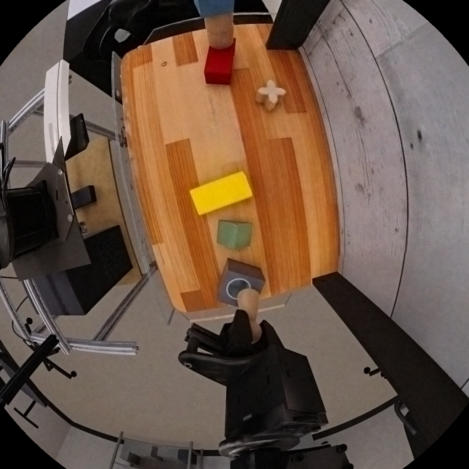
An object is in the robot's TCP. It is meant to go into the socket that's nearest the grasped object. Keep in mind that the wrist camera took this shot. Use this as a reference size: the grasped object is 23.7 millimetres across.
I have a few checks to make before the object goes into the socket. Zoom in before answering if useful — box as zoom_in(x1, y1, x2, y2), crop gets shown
zoom_in(190, 240, 290, 340)
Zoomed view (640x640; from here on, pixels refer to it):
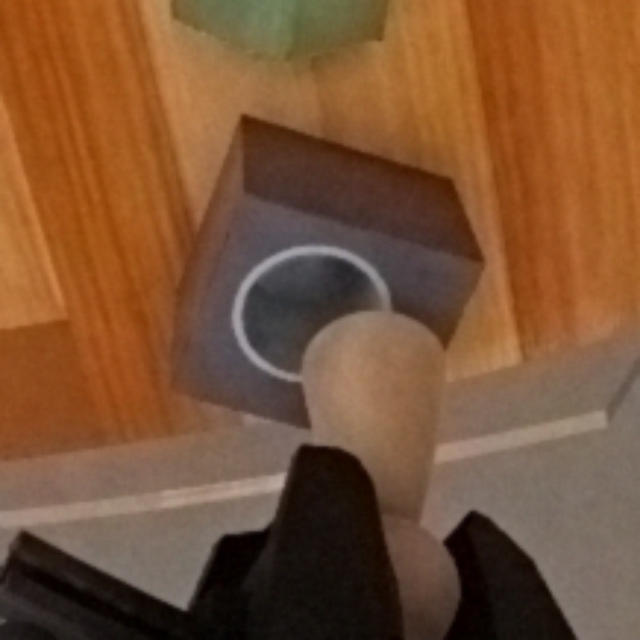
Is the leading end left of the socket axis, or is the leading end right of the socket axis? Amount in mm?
right, 9 mm
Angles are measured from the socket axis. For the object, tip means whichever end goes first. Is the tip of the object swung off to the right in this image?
Yes.
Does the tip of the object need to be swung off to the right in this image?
No.
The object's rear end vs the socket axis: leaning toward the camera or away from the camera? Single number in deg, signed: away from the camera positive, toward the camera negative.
3.0
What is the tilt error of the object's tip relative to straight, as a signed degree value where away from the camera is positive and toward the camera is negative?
-3.0°
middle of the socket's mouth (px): (312, 316)
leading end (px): (374, 370)
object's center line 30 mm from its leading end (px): (378, 490)
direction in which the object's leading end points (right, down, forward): [0.04, -0.30, 0.95]
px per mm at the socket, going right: 5.7
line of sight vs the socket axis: 29.7 degrees
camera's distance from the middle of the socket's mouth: 22.5 cm
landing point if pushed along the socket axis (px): (363, 316)
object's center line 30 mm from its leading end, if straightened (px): (395, 479)
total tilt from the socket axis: 5.7 degrees
